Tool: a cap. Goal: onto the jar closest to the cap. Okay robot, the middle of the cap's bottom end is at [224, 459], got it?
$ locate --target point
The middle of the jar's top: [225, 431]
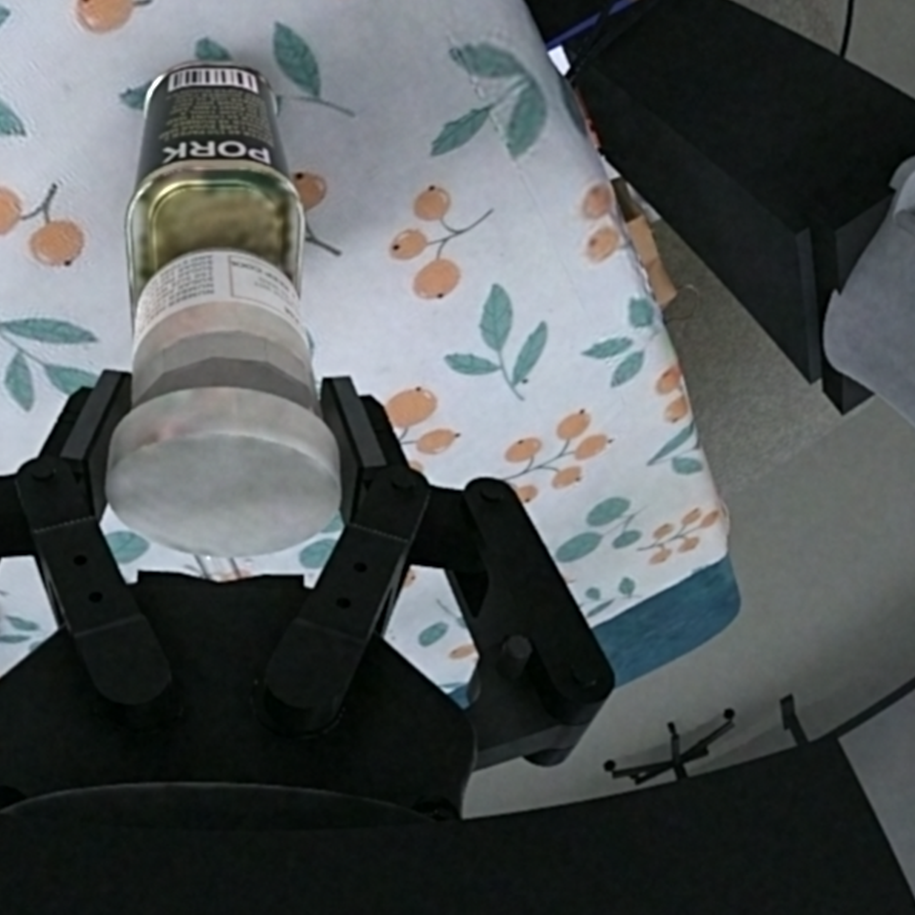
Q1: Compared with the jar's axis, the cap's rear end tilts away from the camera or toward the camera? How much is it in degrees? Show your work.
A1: Leading end at [224, 459]
10 mm back along its center line: [223, 494]
If it were straight, that would be at [226, 491]
The difference has a component of 3.9 px away from the camera
At about 2.79 px/mm, that's 3.9 / 2.79 = 1.4 mm
Its rear end leans asin(1.4 / 10) = 8° that way, so its leading end points toward the camera
So: 8° away
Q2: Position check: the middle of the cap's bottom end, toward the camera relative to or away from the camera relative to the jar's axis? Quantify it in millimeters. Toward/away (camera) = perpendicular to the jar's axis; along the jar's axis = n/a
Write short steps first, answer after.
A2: Leading end at [224, 459], jar at [225, 431]
Gap along the axis ≈ 9.8 mm
Pushed straight on, it lands at [222, 431]
Its miss has a component of 0.7 px toward the camera
Scale that way ≈ 2.83 px/mm
Offset = 0.7 / 2.83 = 0.2 mm
So: 0.2 mm toward
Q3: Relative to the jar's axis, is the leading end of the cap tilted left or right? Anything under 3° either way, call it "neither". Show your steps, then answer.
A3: Leading end at [224, 459]
10 mm back along its center line: [223, 494]
If it were straight, that would be at [226, 491]
The difference has a component of 3.4 px left
At about 4.33 px/mm, that's 3.4 / 4.33 = 0.8 mm
Its rear end leans asin(0.8 / 10) = 5° that way, so its leading end points right
So: Right
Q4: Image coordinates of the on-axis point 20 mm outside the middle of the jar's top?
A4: [229, 492]
